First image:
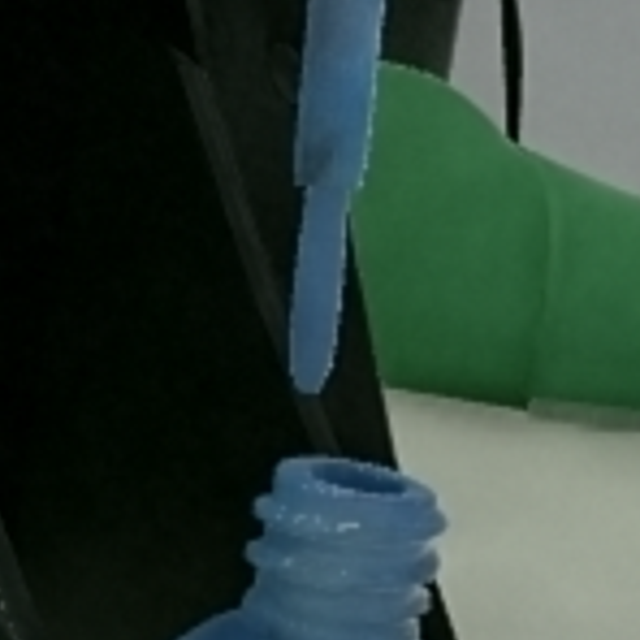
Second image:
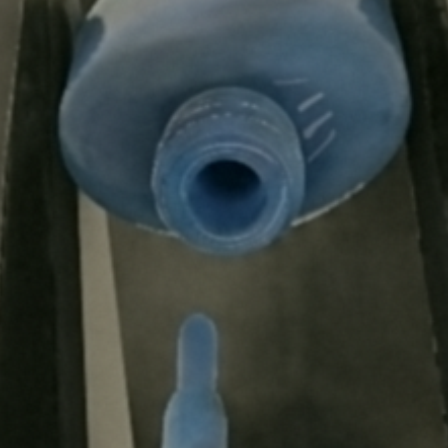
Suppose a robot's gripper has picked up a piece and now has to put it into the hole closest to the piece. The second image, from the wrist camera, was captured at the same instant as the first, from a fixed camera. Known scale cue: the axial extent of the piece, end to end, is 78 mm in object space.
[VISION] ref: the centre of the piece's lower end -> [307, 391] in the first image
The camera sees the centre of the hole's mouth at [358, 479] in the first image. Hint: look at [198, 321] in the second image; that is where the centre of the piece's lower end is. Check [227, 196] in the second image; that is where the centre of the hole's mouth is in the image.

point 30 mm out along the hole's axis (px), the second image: [219, 350]
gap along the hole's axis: 3.3 mm

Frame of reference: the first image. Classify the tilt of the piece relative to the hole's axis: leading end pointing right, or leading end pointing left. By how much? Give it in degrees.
right, 4°

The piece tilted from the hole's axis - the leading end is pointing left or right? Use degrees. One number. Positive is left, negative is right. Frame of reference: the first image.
-4

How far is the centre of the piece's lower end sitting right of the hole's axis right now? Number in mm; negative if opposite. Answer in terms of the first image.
-4.3
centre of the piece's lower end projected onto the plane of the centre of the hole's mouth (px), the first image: [299, 437]

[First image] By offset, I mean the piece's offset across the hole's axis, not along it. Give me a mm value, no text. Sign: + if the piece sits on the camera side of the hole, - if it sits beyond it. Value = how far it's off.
-9.1

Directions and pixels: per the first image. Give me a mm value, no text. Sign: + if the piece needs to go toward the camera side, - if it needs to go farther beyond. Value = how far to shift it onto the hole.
9.1
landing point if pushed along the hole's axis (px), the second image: [199, 304]

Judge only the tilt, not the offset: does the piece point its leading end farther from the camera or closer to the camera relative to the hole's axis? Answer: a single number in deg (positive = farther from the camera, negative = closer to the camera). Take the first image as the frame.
-4
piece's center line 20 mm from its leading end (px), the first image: [337, 87]
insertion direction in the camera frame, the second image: [0.05, -0.47, 0.88]
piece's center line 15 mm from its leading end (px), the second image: [195, 417]
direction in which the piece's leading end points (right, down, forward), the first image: [-0.11, 0.96, 0.28]

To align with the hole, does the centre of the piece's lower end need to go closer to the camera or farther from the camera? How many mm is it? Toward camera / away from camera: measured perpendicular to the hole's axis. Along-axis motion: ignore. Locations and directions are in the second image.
closer, 9.9 mm

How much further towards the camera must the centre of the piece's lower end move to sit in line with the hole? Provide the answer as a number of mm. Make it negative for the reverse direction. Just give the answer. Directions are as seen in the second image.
9.9
